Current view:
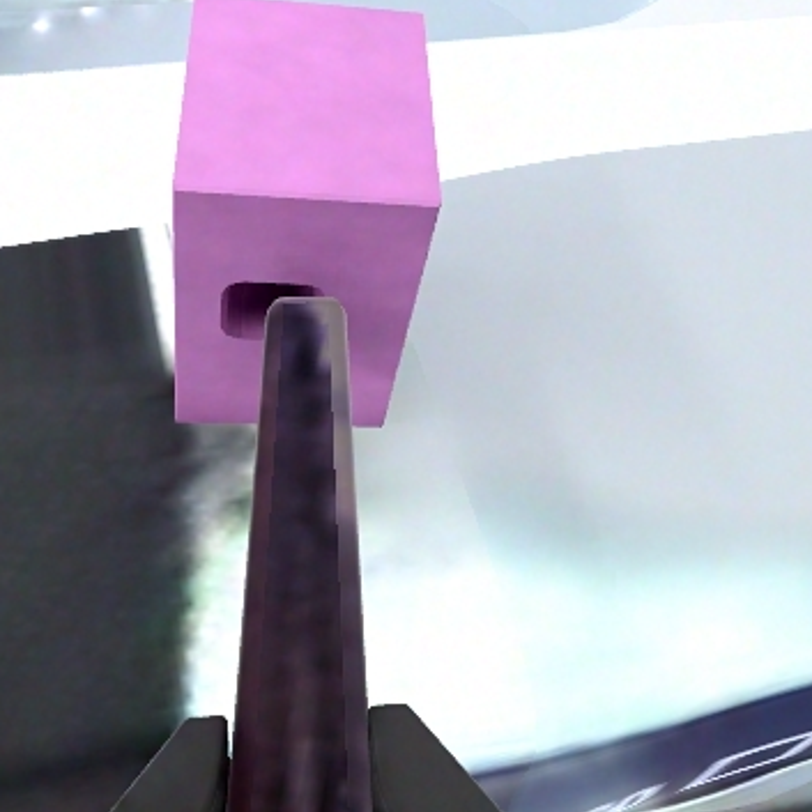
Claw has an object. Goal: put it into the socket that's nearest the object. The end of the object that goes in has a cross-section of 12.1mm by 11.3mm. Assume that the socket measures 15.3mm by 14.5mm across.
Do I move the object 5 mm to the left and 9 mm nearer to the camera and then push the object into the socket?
Not yet. That move goes the wrong way. Tilt the object's back end 7° further from the camera, pivoting on its leading end. Twist it 6° clockwise, as seen from its back end. Shift the object 5 mm to the left and 9 mm further from the camera. Then push it straight in.
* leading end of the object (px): (306, 317)
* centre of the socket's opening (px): (272, 312)
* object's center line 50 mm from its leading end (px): (302, 663)
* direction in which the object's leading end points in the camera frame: [-0.07, -0.68, 0.73]
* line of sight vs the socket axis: 54°
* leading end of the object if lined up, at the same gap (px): (271, 351)
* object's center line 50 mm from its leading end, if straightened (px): (303, 684)
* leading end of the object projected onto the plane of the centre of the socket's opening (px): (307, 277)
